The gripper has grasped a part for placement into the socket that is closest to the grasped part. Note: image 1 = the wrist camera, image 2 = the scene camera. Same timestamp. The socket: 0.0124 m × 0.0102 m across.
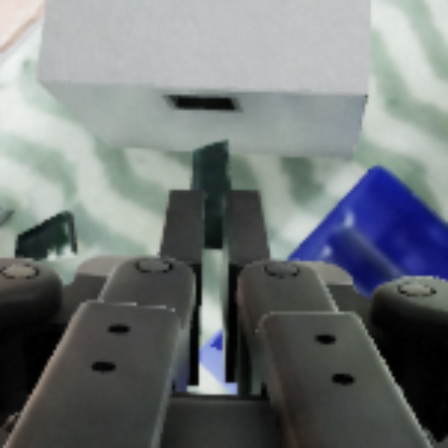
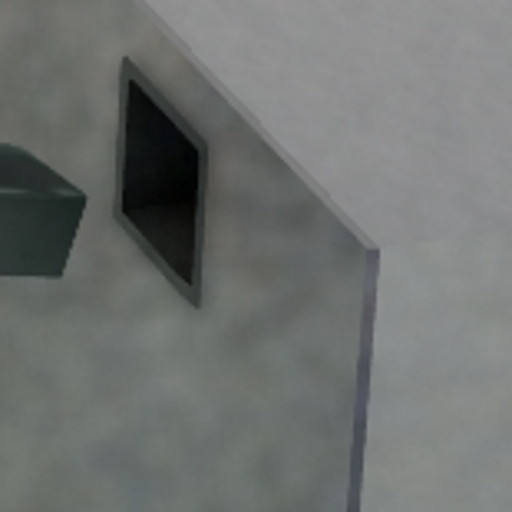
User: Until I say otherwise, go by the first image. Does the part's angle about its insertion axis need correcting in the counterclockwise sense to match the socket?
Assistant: Yes.
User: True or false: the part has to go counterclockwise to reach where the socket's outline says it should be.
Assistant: True.
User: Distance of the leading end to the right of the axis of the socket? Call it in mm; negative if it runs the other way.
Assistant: 3.6
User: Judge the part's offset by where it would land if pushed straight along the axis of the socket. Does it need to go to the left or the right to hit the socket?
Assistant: left
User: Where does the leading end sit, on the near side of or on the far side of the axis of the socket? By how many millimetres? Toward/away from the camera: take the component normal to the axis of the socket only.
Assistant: 0.5 mm to the near side
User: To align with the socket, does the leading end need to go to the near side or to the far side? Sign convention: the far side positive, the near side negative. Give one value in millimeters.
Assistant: 0.5
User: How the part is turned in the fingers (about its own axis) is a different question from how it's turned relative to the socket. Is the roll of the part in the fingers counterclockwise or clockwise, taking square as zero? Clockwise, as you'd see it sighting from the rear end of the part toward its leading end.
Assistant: Counterclockwise
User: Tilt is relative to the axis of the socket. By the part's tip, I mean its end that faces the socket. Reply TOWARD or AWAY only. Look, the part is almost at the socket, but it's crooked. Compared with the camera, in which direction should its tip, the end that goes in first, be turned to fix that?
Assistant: TOWARD
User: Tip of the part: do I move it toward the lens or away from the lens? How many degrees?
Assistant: Toward the lens, 13.9°
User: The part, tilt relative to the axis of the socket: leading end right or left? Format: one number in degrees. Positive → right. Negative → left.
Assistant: 0.8
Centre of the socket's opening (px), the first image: (202, 103)
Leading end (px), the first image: (218, 145)
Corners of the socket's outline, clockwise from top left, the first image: (168, 95), (231, 98), (236, 110), (176, 108)
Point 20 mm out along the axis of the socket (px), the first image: (195, 203)
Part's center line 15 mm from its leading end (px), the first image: (212, 216)
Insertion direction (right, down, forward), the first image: [0.06, -0.97, 0.23]
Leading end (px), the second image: (64, 221)
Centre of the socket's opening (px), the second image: (160, 182)
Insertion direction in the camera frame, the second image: [0.92, -0.10, 0.37]
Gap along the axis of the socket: 8.4 mm
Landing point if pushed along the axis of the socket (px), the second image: (181, 205)
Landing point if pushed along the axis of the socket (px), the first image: (220, 104)
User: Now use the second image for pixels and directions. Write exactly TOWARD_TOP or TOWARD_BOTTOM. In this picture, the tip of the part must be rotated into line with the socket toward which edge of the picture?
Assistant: TOWARD_TOP
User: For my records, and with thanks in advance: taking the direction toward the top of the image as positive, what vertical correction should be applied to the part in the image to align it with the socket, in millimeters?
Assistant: +1.7 mm
